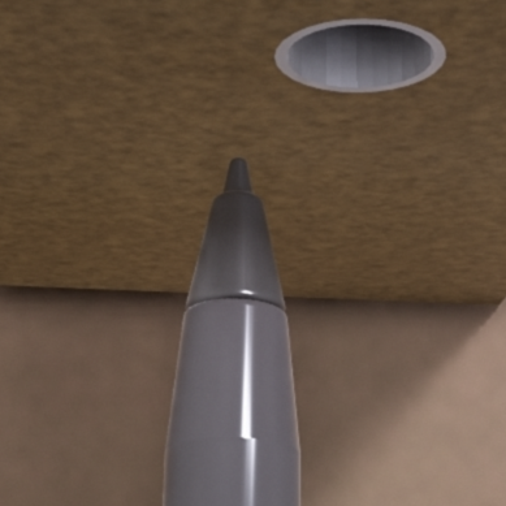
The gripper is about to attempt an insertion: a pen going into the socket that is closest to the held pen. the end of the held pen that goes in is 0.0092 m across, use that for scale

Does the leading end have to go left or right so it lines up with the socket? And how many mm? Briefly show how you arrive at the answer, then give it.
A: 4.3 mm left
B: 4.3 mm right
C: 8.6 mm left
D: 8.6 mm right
Leading end at [238, 157], socket at [359, 57]
Gap along the axis ≈ 5.6 mm
Pushed straight in, it lands at [239, 86]
Its miss has a component of 119.9 px left
Scale that way ≈ 13.92 px/mm
Offset = 119.9 / 13.92 = 8.6 mm
So: D
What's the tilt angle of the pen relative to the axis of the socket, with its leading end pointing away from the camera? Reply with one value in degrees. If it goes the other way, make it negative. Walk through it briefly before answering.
If it were straight, the pen would be seen about 68° from end-on
It's seen about 66° from end-on
Its back end leans 68 - 66 = 2° closer to the camera, so its leading end points farther from the camera
So: +2
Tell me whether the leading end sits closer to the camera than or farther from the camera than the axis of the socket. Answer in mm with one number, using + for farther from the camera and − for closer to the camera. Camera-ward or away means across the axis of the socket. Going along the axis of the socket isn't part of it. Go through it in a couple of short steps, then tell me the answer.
Leading end at [238, 157], socket at [359, 57]
Gap along the axis ≈ 5.6 mm
Pushed straight in, it lands at [239, 86]
Its miss has a component of 29.5 px farther from the camera
Scale that way ≈ 5.87 px/mm
Offset = 29.5 / 5.87 = 5.0 mm
So: +5.0
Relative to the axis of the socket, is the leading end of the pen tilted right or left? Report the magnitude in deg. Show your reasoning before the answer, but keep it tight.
Leading end at [238, 157]
20 mm back along its center line: [233, 425]
If it were straight, that would be at [233, 428]
The difference has a component of 0.4 px right
At about 14.59 px/mm, that's 0.4 / 14.59 = 0.0 mm
Its back end leans asin(0.0 / 20) = 0° that way
So: 0°
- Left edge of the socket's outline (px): [286, 57]
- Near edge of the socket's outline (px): [363, 24]
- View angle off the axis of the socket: 65°
